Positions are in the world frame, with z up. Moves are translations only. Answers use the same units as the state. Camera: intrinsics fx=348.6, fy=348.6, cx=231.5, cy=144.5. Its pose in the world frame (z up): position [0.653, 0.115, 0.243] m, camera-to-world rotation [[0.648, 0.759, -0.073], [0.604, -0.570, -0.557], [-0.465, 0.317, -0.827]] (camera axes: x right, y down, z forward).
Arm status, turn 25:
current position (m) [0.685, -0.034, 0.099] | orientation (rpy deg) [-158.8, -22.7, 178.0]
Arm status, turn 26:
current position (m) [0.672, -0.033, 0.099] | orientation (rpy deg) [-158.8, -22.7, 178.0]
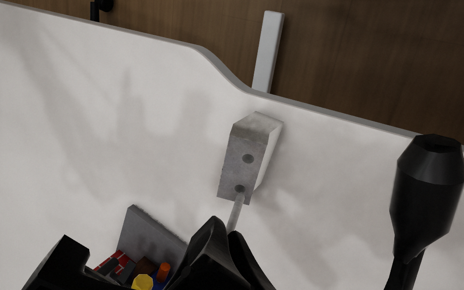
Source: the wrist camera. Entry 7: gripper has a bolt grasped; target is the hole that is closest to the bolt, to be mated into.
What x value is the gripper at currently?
0.672 m

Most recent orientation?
[-158.8, -22.7, 178.0]

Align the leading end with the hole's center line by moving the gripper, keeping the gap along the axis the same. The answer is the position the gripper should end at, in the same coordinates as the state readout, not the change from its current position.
[0.670, -0.034, 0.100]
